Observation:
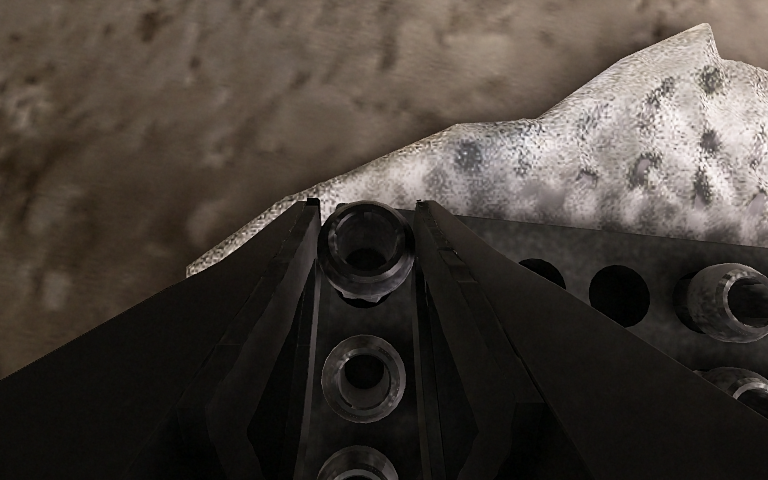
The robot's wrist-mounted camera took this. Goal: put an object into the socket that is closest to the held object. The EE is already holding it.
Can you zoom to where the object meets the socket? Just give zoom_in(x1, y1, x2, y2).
zoom_in(290, 210, 420, 340)
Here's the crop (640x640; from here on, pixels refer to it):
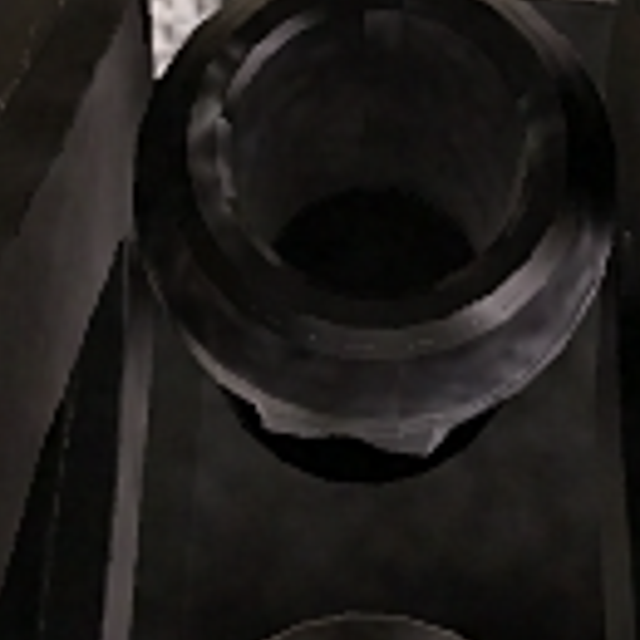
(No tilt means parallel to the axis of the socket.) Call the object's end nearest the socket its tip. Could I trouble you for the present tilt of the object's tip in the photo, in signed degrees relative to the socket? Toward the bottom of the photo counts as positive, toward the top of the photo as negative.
+8°
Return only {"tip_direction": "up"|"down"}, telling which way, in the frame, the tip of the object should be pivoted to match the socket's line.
{"tip_direction": "up"}
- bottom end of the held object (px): [370, 309]
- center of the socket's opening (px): [365, 326]
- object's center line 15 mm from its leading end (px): [374, 232]
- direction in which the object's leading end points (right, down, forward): [-0.05, 0.32, 0.95]
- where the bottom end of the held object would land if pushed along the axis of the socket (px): [369, 326]
